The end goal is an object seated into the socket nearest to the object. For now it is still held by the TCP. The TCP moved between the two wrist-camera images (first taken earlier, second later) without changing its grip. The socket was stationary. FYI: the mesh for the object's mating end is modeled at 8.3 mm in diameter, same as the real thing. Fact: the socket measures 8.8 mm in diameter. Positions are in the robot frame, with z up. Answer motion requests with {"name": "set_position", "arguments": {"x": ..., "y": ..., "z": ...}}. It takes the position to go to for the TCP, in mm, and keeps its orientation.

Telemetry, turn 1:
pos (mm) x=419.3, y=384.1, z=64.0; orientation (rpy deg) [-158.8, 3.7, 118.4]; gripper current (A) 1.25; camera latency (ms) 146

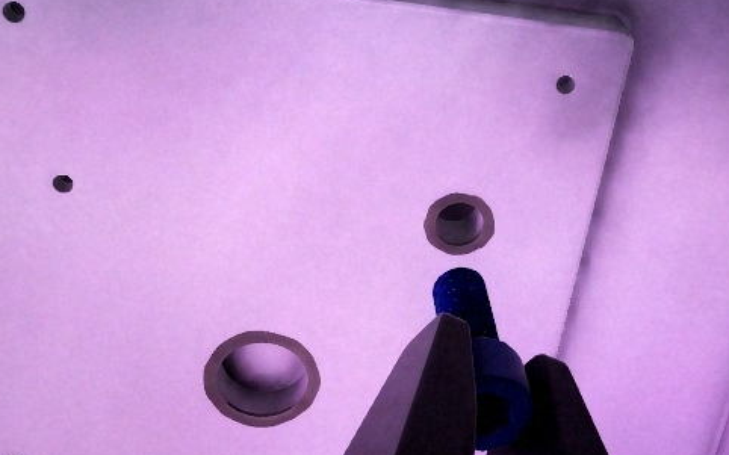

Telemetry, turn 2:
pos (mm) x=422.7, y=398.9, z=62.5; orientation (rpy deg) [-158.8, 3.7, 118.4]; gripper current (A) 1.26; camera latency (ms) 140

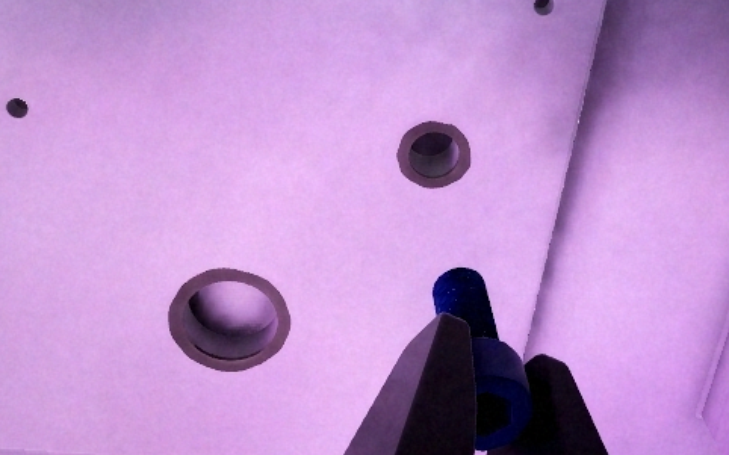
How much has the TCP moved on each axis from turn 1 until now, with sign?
x=3.4, y=14.8, z=-1.5
